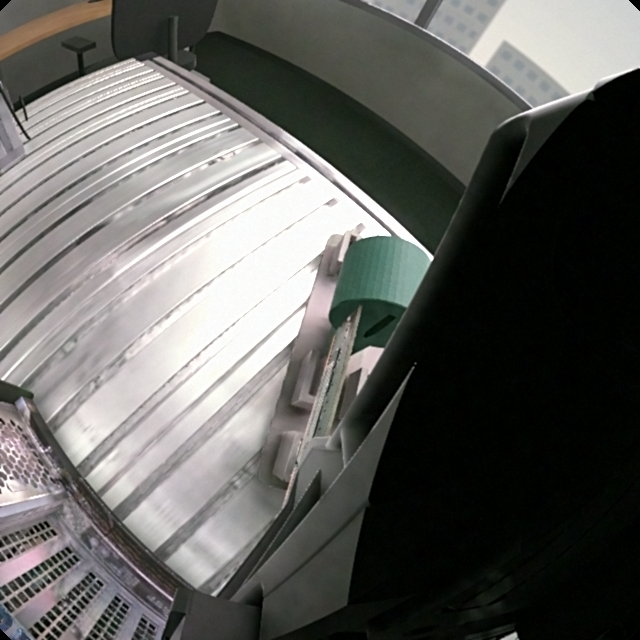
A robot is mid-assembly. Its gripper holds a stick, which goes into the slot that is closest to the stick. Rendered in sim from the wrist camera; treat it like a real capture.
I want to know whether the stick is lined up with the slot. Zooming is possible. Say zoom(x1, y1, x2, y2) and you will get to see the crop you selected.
zoom(230, 240, 480, 490)
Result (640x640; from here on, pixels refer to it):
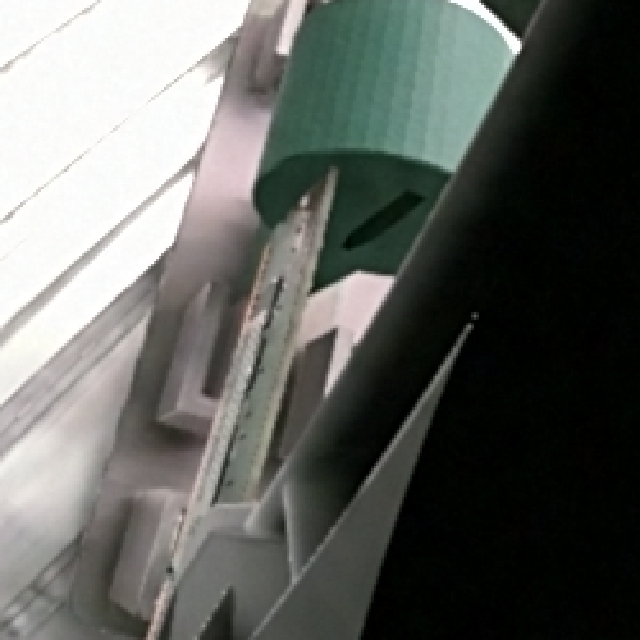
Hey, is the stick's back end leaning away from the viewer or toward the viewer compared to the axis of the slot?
toward
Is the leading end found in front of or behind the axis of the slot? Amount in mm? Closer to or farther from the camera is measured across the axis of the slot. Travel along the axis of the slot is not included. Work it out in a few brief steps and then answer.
Leading end at (301, 204), slot at (378, 224)
Gap along the axis ≈ 2.4 mm
Pushed straight in, it lands at (303, 193)
Its miss has a component of 14.3 px toward the viewer
Scale that way ≈ 2.31 px/mm
Offset = 14.3 / 2.31 = 6.2 mm
Answer: in front, 6.2 mm
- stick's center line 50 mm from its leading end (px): (233, 446)
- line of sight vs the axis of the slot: 63 degrees
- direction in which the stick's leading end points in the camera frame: [0.27, -0.81, 0.52]
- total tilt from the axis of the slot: 6 degrees
